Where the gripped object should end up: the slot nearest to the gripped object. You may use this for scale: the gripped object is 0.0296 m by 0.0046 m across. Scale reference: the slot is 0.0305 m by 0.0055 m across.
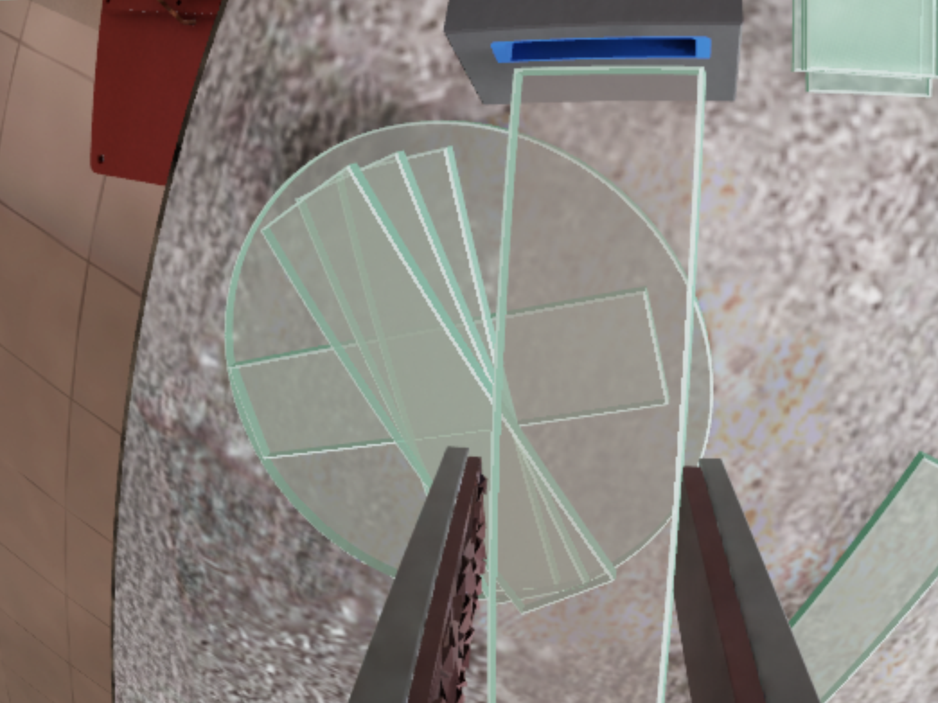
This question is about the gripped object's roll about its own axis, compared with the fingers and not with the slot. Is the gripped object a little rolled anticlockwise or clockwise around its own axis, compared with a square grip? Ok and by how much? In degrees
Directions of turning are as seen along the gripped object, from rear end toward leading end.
Anticlockwise, 15°
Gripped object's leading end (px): (608, 69)
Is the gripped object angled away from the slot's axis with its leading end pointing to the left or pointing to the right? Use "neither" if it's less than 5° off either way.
neither
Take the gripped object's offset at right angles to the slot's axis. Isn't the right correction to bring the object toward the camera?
No
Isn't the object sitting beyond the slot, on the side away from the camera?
No
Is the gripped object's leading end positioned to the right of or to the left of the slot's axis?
Right
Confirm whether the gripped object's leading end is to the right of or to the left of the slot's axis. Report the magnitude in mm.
Right, 1.5 mm
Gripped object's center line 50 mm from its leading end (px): (589, 395)
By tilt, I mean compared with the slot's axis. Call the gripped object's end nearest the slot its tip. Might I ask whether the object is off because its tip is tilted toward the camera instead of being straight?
Yes
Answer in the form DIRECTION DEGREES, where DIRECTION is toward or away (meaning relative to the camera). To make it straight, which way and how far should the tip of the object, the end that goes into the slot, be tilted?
away 14
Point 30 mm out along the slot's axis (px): (590, 223)
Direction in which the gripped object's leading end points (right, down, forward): [0.06, -1.00, -0.04]
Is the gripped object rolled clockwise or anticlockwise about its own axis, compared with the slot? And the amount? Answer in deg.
Anticlockwise, 5°
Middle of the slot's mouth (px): (600, 48)
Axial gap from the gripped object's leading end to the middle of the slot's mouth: 5.1 mm
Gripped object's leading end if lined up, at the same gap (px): (598, 75)
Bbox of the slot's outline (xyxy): [503, 38, 696, 60]
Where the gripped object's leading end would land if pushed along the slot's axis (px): (610, 42)
